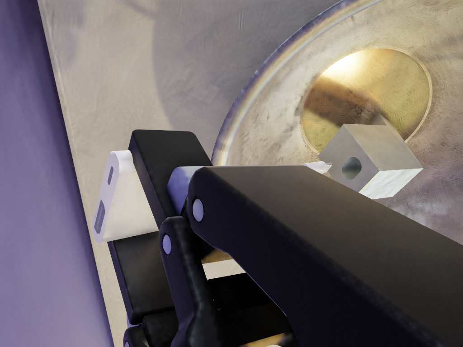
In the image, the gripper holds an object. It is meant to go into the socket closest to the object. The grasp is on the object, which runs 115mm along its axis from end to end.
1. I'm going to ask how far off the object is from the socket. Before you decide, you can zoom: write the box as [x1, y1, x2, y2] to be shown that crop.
[290, 110, 400, 220]
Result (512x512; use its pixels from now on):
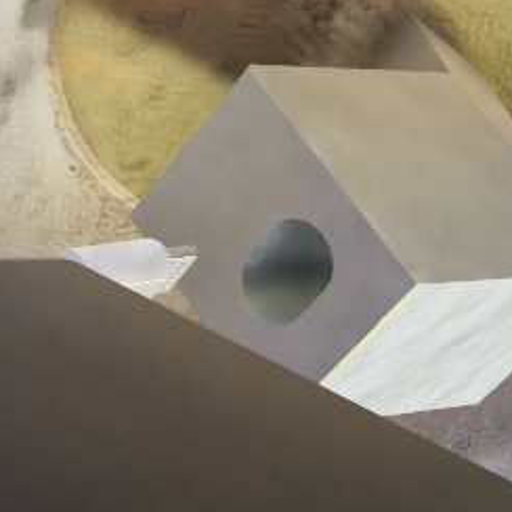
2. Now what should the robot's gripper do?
Tilt the object's tail end 4° toward the top of the picture and 3° further from the camera, pivoting on its leading end. Move the object 3 mm further from the camera. Then guide it straight in.
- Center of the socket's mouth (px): (286, 272)
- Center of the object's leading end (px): (182, 268)
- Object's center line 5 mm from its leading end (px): (152, 272)
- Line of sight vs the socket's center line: 38°
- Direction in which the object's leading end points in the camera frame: [0.77, -0.10, 0.63]
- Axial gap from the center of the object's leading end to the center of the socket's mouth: 22 mm
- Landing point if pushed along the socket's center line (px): (311, 261)
